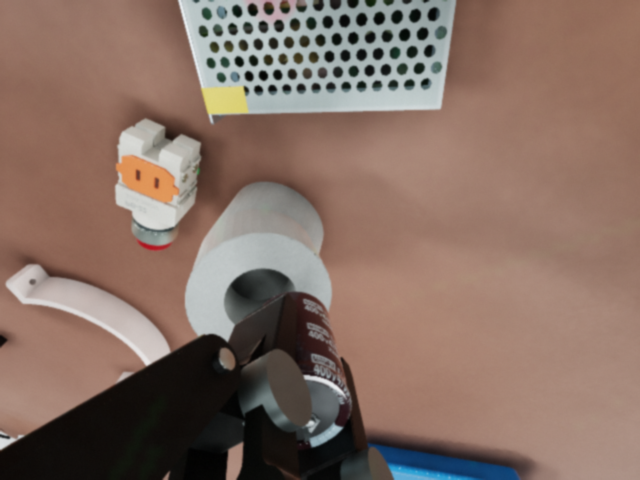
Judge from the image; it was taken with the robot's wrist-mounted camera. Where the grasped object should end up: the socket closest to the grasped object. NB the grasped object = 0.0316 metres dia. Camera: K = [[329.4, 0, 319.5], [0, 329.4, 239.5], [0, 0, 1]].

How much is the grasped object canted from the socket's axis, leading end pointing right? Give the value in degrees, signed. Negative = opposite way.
5
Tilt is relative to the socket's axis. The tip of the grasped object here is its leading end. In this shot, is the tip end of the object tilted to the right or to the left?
It's tilted to the right.
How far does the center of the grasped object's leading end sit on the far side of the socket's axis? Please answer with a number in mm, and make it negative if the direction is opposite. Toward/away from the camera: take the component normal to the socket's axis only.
3
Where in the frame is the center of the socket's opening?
(261, 301)
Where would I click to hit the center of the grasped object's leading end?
(292, 322)
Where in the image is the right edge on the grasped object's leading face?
(329, 317)
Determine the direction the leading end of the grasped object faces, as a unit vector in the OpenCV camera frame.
[-0.12, -0.35, 0.93]
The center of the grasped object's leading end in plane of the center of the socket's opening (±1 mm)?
No
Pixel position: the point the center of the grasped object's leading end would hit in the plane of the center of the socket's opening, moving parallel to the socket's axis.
(288, 302)
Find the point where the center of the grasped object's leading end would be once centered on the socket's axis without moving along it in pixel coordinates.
(263, 322)
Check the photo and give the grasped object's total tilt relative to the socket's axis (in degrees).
5°
